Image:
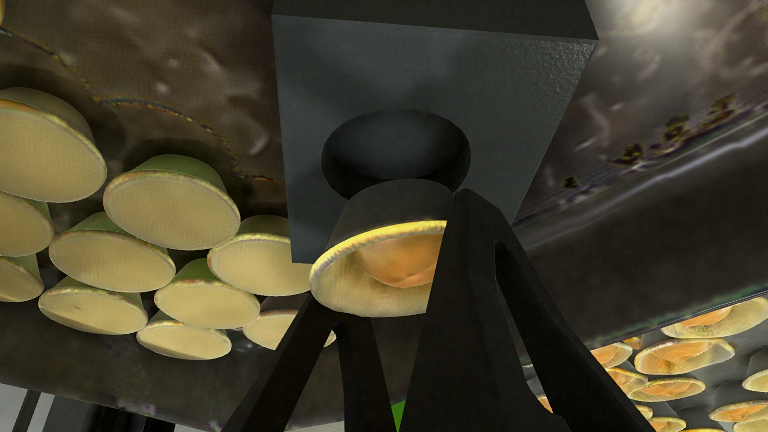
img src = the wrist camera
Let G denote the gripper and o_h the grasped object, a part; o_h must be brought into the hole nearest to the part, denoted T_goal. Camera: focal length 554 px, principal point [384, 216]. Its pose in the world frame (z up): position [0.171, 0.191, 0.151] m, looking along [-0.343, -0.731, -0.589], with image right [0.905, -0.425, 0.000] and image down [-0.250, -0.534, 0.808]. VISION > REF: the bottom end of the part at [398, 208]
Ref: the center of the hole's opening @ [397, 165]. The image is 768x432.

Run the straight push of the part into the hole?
No. Swing the part's rear end 7° left and 6° towards the camera, pivoting on its leading end. Shift the part 0.6 mm away from the camera. Then push it straight in.
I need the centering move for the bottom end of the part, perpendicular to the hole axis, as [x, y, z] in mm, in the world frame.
[-0.4, -0.5, 0.0]
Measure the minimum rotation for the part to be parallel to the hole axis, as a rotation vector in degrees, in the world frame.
[-8, -4, 0]
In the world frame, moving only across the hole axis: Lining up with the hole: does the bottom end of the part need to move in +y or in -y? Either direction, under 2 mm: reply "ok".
ok
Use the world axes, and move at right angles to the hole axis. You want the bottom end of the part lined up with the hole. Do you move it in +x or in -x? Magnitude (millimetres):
-x, 0.4 mm
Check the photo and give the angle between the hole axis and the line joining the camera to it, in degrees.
49°
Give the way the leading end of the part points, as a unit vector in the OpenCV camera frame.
[-0.12, -0.86, 0.50]
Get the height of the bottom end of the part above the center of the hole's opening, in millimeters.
17.0 mm
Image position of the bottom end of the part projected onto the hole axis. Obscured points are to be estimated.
[397, 209]
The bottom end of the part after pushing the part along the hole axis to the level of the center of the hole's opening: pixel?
[397, 163]
